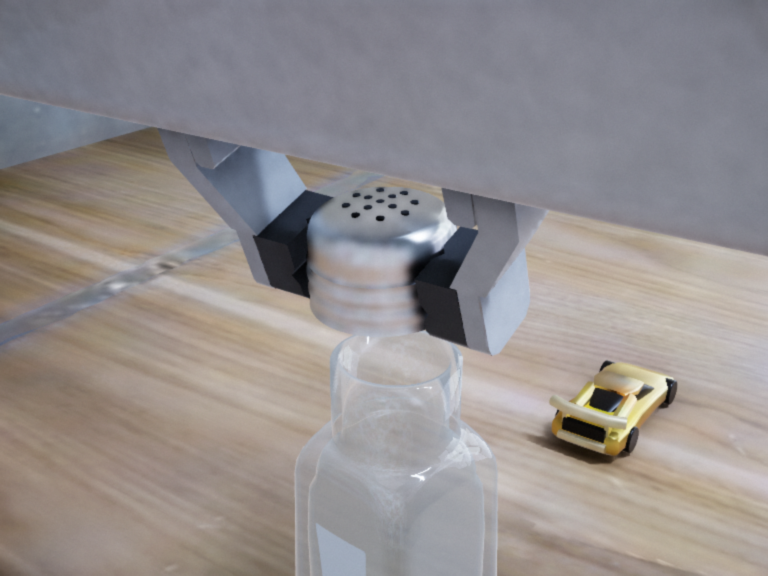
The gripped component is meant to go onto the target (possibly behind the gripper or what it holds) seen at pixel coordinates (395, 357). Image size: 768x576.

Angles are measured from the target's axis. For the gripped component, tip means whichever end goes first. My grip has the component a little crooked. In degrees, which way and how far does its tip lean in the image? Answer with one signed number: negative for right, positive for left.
-2°

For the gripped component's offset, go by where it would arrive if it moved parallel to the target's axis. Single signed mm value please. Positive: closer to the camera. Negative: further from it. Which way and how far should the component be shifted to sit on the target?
-3.2

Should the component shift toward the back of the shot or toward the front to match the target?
Toward the back

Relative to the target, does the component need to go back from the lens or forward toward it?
Back from the lens, 3.2 mm.

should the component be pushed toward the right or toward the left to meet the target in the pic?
toward the right

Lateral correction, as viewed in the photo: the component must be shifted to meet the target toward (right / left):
Right

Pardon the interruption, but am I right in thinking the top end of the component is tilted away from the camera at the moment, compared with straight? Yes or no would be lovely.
No

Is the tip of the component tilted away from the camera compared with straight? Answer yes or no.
yes
